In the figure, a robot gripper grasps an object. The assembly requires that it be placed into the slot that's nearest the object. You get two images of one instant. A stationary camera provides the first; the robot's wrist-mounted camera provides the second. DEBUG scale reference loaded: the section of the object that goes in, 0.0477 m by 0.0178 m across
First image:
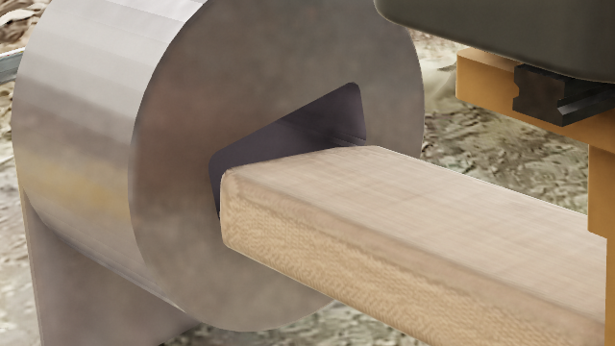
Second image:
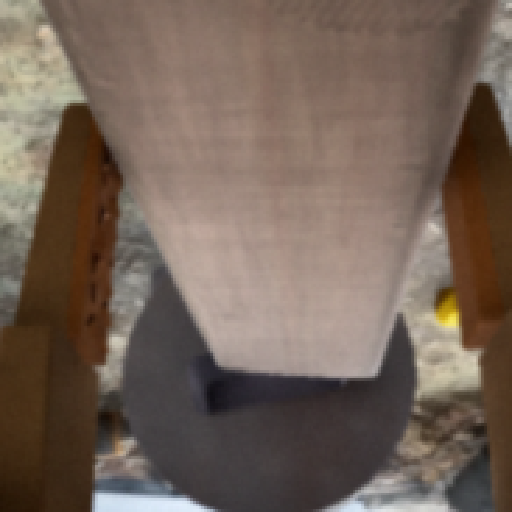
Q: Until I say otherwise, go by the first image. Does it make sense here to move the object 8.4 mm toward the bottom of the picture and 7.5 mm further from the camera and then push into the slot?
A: No. That move goes the wrong way. Turn the object 16 degrees anticlockwise, as seen from its rear end. Move the object 8.4 mm toward the top of the picture and 7.5 mm further from the camera. Then push it straight in.
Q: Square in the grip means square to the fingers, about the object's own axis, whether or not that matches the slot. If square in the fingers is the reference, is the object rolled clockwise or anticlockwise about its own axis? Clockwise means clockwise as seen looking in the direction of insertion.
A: clockwise
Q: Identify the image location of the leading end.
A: [283, 185]
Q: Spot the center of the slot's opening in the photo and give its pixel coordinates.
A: [291, 151]
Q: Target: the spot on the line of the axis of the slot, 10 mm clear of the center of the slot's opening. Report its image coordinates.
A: [317, 161]
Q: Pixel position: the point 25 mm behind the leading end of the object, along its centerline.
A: [353, 212]
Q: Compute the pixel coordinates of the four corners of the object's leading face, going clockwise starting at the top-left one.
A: [216, 168], [346, 144], [344, 201], [216, 230]
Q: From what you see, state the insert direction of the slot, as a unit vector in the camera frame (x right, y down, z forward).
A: [-0.64, -0.24, 0.73]
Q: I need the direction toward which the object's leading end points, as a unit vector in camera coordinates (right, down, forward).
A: [-0.63, -0.23, 0.74]
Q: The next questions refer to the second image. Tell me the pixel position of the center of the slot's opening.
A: [267, 372]
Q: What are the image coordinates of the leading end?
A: [300, 352]
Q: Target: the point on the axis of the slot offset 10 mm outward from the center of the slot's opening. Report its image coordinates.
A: [264, 364]
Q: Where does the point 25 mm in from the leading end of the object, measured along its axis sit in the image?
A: [297, 329]
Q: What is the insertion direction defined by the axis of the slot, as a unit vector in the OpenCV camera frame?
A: [0.05, 0.44, 0.90]
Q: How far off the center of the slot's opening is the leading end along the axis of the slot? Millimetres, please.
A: 10.1 mm
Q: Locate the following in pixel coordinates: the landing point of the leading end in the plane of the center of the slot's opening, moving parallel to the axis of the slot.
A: [301, 361]
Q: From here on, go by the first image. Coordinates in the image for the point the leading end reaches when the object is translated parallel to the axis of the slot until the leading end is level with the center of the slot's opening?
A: [257, 175]
